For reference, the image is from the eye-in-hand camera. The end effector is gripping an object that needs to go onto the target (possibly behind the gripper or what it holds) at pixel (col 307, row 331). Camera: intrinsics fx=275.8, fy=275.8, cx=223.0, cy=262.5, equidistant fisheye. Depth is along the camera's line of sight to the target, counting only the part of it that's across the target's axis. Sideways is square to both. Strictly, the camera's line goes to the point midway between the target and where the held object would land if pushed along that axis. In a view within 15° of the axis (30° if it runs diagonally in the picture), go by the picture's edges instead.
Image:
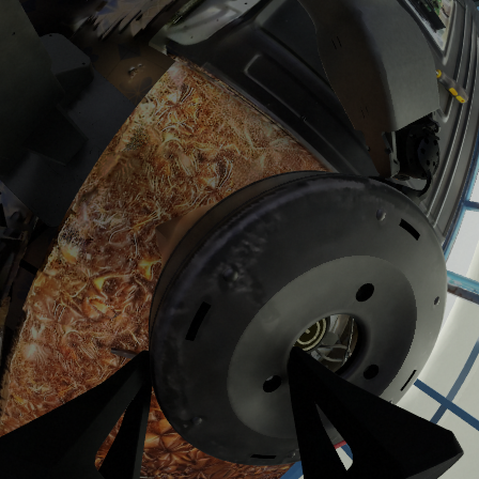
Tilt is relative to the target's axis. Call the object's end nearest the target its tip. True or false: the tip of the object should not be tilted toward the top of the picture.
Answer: True
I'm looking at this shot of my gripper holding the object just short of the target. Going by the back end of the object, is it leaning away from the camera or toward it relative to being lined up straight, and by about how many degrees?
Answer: Toward the camera, 5°
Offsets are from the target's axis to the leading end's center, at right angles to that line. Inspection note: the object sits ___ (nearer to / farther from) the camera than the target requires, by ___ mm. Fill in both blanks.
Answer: Nearer to, 14 mm
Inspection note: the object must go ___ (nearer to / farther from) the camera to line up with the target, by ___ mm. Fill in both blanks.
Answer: Farther from, 14 mm
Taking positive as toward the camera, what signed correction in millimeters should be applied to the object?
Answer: -14 mm
